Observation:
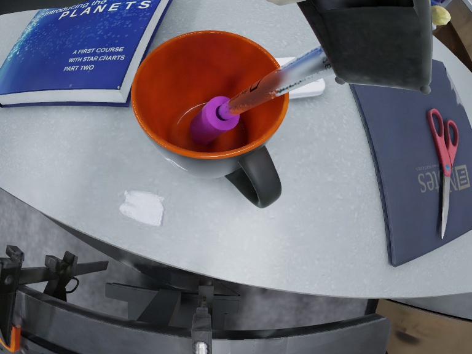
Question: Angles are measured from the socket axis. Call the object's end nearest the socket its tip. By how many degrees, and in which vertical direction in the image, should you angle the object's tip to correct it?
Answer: 6° down
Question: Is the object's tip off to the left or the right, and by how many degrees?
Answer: The right, 3°
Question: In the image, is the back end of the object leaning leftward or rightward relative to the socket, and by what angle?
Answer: Leftward, 3°
